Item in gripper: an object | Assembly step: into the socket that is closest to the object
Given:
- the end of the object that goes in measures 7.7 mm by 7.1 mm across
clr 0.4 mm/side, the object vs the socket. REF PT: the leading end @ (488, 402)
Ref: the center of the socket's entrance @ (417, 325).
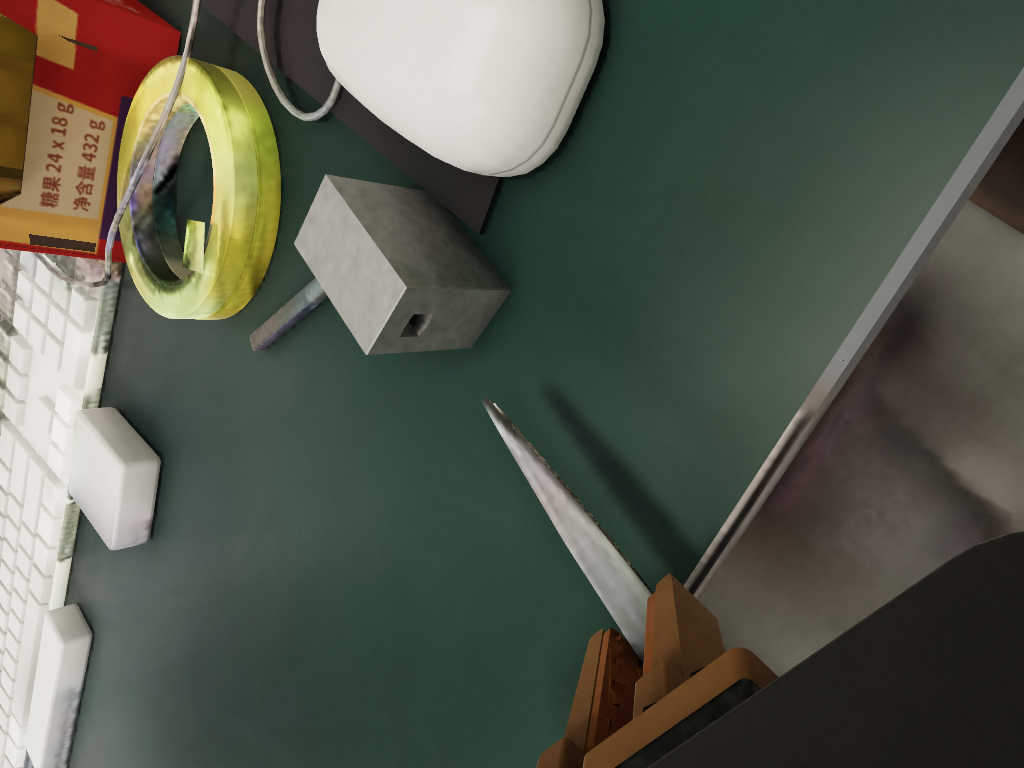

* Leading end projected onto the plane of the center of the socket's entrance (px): (425, 314)
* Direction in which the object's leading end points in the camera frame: [-0.55, -0.73, 0.41]
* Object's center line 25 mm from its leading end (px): (545, 481)
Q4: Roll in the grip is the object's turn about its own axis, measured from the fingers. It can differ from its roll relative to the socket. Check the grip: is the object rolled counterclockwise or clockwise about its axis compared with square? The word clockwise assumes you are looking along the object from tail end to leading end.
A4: Clockwise
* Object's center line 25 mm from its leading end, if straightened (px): (545, 481)
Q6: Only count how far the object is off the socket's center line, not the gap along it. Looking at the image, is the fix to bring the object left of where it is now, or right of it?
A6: The fix is to bring it left.
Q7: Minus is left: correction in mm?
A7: -3.6 mm
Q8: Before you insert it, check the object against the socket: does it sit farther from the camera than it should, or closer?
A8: Closer
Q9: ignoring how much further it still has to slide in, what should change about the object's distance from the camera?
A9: make it farther
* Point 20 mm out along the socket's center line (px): (455, 379)
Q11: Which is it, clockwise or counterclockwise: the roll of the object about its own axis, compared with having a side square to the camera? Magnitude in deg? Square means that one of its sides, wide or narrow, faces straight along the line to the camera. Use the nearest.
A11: 9 degrees counterclockwise
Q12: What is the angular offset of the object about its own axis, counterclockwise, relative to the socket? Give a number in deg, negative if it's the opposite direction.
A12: -28
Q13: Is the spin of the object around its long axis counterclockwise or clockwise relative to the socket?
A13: Clockwise
